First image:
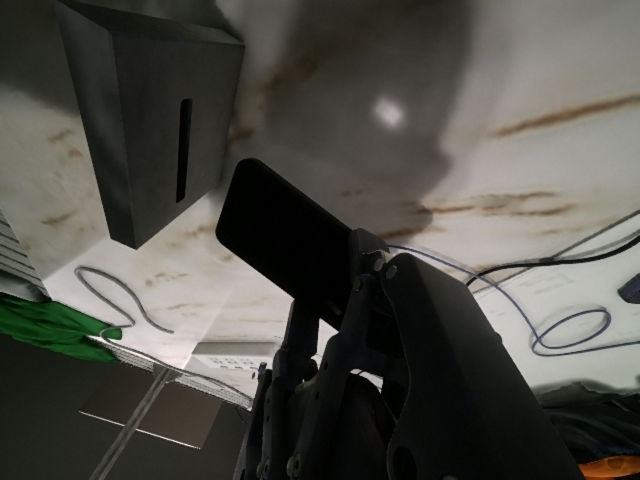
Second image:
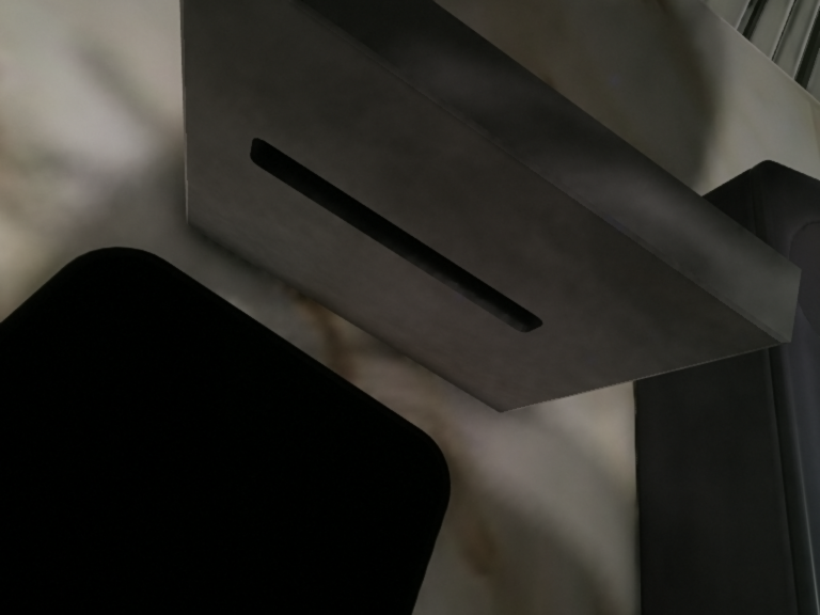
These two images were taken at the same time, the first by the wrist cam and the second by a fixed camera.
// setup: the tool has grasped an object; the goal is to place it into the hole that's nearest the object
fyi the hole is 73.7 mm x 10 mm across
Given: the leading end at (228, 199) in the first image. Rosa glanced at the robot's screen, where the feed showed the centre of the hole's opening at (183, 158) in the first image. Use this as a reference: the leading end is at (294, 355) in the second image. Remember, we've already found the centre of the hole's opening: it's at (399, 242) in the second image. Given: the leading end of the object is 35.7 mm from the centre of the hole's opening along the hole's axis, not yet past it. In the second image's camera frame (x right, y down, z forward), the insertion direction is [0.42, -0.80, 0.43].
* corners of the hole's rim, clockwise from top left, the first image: (180, 100), (192, 97), (184, 197), (175, 204)
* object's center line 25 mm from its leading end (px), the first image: (258, 222)
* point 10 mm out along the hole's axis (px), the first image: (198, 166)
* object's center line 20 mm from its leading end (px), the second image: (233, 453)
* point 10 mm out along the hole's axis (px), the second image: (379, 278)
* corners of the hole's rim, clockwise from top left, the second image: (253, 133), (547, 323), (523, 334), (249, 160)
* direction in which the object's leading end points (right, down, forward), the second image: [0.35, -0.70, 0.62]
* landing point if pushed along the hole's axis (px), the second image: (382, 210)
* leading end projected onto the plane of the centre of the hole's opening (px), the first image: (175, 171)
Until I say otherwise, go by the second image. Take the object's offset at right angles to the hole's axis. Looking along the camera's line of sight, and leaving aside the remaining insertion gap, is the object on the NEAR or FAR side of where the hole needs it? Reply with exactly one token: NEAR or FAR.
NEAR
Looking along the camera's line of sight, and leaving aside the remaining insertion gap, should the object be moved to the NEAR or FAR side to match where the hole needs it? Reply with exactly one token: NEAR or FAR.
FAR
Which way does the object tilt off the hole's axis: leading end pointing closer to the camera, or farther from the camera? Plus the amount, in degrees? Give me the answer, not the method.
12.9° farther
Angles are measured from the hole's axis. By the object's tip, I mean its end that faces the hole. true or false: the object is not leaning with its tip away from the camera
false
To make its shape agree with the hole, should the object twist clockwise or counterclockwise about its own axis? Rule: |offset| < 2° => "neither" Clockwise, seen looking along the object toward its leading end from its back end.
counterclockwise
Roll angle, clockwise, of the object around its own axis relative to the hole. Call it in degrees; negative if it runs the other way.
3.7
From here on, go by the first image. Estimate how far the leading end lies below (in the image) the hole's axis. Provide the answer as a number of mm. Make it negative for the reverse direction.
10.0
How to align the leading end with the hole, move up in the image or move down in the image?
up
